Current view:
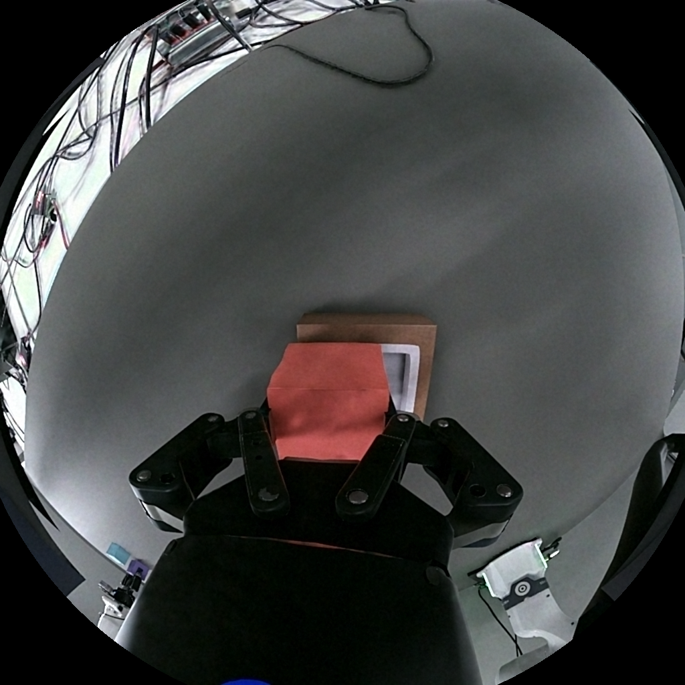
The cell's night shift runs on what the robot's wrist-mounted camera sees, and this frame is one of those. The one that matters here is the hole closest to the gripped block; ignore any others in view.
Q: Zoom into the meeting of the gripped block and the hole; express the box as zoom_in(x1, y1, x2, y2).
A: zoom_in(200, 220, 430, 450)
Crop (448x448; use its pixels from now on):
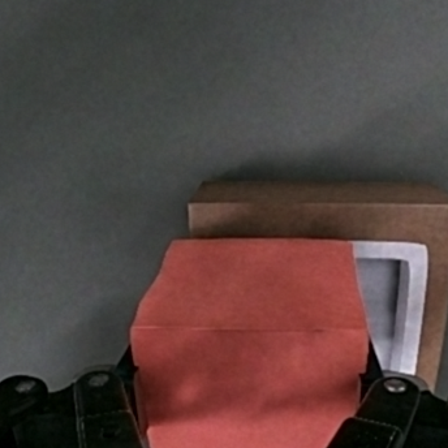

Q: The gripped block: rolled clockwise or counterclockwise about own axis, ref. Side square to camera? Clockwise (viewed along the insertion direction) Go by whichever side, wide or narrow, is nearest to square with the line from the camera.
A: Counterclockwise

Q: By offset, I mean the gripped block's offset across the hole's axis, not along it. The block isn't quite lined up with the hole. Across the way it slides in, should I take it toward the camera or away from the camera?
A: away

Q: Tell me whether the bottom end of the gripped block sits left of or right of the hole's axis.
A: Left

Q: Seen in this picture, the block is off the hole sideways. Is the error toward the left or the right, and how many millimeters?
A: Toward the left, 21 mm

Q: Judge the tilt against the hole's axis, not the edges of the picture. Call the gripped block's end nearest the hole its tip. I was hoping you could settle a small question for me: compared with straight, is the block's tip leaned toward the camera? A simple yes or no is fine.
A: Yes

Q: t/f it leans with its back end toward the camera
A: false

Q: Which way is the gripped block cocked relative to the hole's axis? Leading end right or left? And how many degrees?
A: Right, 1 degree
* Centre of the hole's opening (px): [322, 332]
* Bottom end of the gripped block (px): [264, 314]
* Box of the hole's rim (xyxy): [234, 257, 413, 396]
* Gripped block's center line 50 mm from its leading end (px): [258, 401]
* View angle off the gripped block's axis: 30 degrees
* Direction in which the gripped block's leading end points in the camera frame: [0.01, -0.36, 0.93]
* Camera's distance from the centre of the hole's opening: 19.7 cm
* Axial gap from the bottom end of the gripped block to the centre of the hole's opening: 6 mm
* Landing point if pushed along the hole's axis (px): [264, 307]
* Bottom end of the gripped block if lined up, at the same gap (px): [323, 339]
